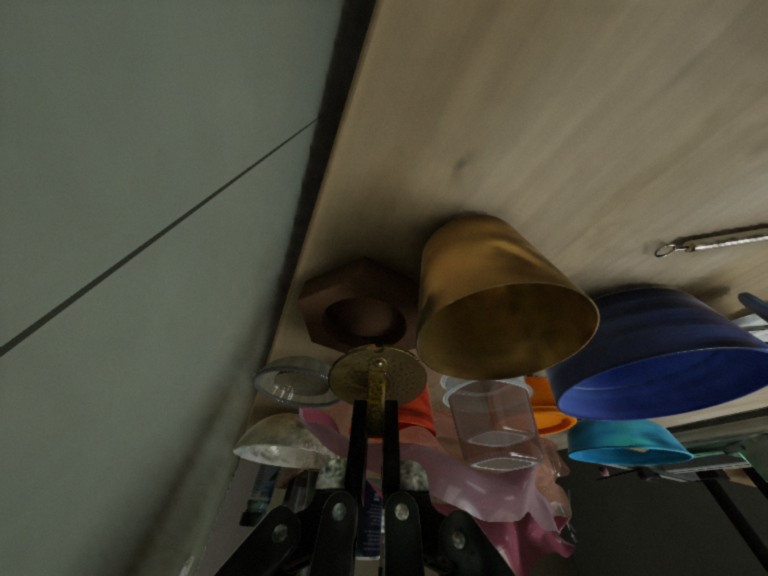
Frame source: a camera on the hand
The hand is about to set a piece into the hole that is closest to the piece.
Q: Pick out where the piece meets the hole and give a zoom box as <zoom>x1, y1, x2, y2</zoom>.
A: <zoom>260, 260, 490, 490</zoom>
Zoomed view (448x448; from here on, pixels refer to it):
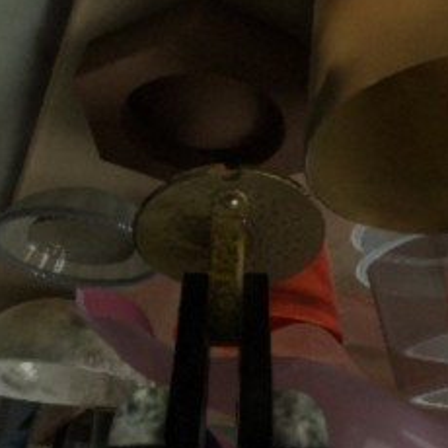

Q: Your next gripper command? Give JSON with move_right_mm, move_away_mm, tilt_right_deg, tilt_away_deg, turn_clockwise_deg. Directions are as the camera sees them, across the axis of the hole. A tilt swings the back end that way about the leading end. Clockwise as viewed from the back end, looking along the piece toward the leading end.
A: {"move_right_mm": -11.9, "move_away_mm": -2.8, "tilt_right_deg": -4, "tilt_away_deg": 12, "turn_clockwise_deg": 0}
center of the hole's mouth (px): (203, 129)
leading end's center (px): (229, 227)
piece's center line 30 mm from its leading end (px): (232, 325)
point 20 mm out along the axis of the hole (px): (197, 179)
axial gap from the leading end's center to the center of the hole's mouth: 34 mm
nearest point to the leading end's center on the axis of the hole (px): (192, 220)
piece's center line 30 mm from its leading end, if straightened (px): (223, 335)
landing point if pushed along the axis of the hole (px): (235, 137)
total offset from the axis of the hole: 12 mm
